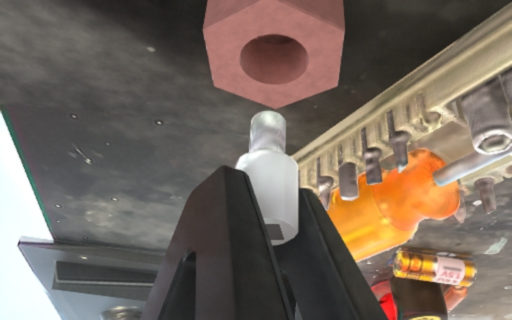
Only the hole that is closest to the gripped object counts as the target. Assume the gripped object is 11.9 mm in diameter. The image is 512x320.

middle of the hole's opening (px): [273, 61]
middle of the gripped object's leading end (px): [268, 121]
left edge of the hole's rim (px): [239, 59]
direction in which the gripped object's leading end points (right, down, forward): [0.05, -0.83, 0.56]
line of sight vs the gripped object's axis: 51°
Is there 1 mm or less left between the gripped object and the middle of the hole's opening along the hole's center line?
no
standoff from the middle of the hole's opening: 25.2 mm
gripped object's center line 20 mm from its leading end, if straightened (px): [263, 209]
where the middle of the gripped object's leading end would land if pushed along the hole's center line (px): [272, 35]
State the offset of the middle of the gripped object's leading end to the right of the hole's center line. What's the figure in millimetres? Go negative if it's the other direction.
-0.6
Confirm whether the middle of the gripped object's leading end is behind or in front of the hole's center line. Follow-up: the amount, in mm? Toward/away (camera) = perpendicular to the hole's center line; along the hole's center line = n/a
in front, 8.3 mm
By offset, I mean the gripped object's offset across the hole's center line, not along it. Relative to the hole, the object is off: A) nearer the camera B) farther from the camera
A
